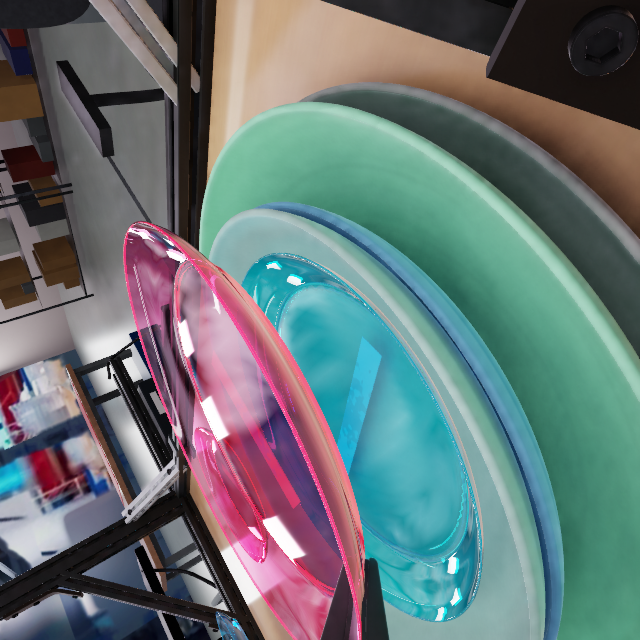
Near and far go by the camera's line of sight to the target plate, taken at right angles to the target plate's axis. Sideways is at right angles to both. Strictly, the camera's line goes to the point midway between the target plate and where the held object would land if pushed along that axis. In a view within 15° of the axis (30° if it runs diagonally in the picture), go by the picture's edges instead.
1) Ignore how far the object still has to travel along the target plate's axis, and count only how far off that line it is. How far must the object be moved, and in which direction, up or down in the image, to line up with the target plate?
20 mm down

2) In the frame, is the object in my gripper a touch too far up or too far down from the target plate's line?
up

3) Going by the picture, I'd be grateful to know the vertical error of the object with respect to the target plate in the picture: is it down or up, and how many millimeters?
Up, 20 mm

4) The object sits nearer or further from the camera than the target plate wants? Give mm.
Nearer, 18 mm.

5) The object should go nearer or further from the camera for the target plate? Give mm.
Further, 18 mm.
